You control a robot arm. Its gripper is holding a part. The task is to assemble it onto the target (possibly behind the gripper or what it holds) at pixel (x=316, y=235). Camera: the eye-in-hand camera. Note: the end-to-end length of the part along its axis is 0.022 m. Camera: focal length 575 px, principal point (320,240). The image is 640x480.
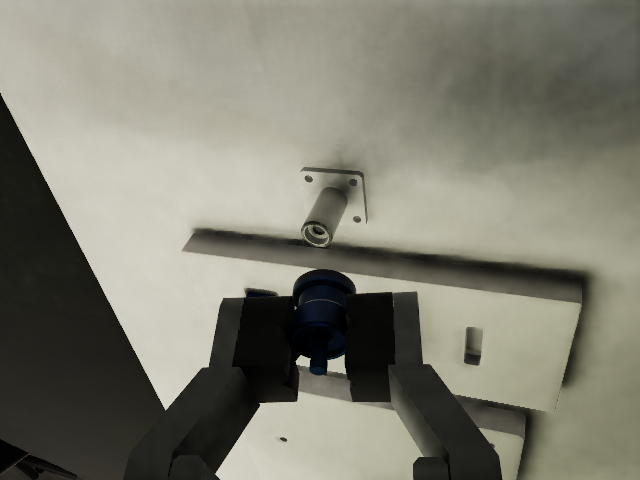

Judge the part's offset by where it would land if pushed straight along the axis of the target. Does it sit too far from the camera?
No.
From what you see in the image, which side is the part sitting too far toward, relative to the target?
The right
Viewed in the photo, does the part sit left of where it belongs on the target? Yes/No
No
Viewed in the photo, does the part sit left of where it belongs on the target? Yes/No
No
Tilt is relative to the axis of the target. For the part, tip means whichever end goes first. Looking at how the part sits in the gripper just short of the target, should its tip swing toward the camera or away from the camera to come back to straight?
Its tip should swing 4° toward the camera.
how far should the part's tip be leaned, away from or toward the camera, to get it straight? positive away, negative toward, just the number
-4°
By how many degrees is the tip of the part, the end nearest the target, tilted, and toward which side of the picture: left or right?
13° to the left
